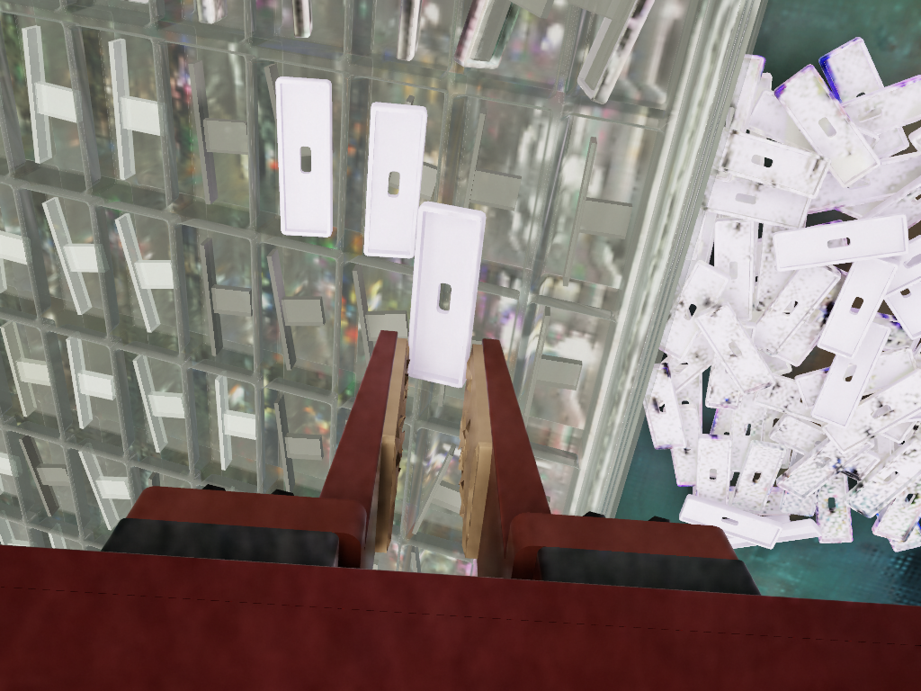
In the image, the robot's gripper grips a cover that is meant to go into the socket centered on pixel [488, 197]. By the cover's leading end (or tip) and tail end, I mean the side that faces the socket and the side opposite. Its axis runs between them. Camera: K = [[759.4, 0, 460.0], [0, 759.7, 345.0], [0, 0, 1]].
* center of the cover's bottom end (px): [446, 295]
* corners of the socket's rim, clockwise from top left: [452, 93], [552, 111], [521, 291], [433, 272]
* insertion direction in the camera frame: [0.26, -0.47, 0.84]
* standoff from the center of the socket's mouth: 30.9 mm
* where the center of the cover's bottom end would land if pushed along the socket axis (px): [483, 238]

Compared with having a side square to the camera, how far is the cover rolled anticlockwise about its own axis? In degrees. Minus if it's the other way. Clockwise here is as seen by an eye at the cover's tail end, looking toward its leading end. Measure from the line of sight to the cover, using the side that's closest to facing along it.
27

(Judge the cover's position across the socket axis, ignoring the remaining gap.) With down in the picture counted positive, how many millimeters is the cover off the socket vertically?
9.6 mm

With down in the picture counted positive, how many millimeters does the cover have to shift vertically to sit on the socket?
-9.6 mm

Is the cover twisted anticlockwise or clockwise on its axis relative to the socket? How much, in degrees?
anticlockwise, 1 degree

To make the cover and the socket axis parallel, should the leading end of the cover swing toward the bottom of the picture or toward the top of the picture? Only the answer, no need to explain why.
up

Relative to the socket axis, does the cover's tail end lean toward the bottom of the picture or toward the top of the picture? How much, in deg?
up, 2 degrees

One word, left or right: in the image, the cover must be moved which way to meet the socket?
right

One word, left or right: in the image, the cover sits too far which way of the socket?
left

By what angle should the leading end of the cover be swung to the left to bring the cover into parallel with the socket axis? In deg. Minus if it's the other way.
0
